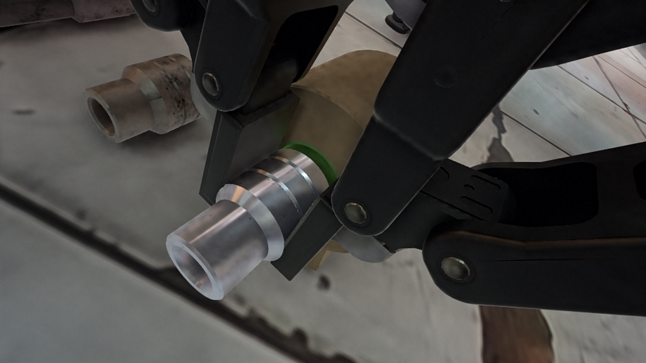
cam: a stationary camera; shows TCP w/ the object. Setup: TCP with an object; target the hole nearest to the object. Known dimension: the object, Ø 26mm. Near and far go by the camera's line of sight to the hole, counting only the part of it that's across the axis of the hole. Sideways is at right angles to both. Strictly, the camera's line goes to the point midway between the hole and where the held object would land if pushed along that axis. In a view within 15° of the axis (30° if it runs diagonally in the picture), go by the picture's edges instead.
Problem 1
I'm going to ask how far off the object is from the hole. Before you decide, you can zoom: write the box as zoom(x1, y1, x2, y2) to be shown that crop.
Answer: zoom(170, 80, 450, 360)
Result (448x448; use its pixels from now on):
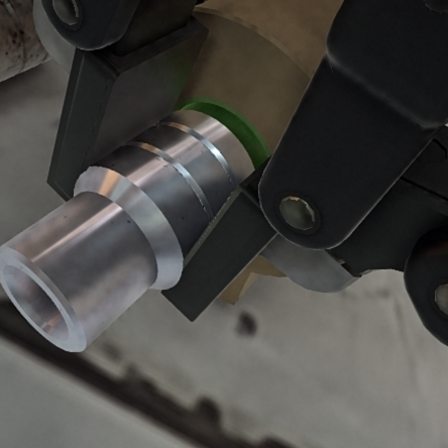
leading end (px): [207, 165]
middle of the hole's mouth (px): [218, 158]
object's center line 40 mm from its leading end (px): [47, 294]
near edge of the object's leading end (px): [240, 137]
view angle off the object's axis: 52°
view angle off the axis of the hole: 50°
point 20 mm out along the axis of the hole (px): [156, 209]
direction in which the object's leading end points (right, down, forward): [0.56, -0.49, 0.67]
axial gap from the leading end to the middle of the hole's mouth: 5.8 mm
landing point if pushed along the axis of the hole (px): [223, 152]
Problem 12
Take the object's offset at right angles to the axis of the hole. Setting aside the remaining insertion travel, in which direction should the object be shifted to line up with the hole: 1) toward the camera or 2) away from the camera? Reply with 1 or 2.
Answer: 2
